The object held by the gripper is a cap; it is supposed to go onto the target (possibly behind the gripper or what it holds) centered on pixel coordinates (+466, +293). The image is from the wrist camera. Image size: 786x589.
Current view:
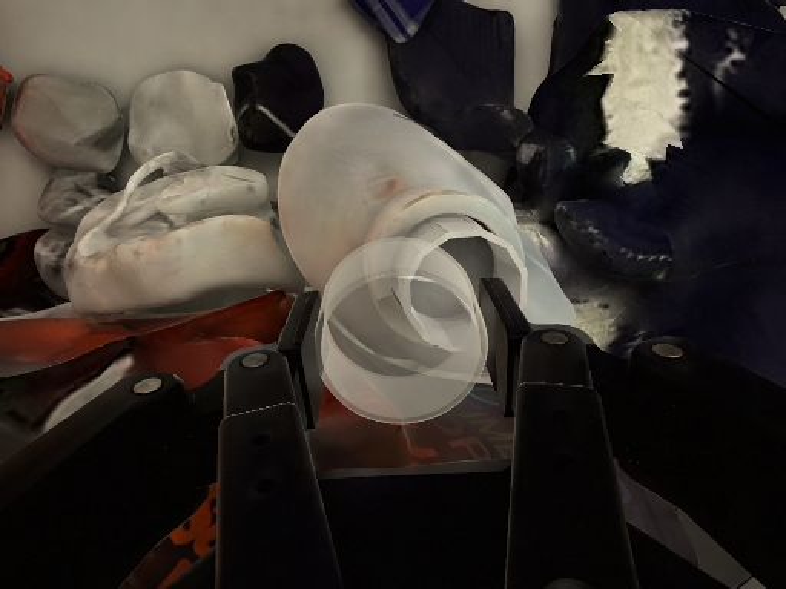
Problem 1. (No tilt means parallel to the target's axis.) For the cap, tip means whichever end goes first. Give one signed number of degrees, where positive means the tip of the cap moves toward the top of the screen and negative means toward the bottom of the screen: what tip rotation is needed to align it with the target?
-5
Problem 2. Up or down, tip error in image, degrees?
Up 5°
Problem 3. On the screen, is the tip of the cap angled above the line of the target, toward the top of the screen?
Yes
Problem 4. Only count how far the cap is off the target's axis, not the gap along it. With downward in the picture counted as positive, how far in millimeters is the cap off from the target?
+3.7 mm
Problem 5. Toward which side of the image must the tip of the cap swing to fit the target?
Left
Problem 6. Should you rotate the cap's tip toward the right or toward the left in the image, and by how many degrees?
Toward the left, 5°
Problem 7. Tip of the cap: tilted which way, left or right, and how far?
5° to the right
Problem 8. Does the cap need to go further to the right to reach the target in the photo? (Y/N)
Y
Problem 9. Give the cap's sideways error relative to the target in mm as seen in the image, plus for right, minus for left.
-21.8 mm
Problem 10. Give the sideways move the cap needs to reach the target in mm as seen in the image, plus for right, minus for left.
+21.8 mm
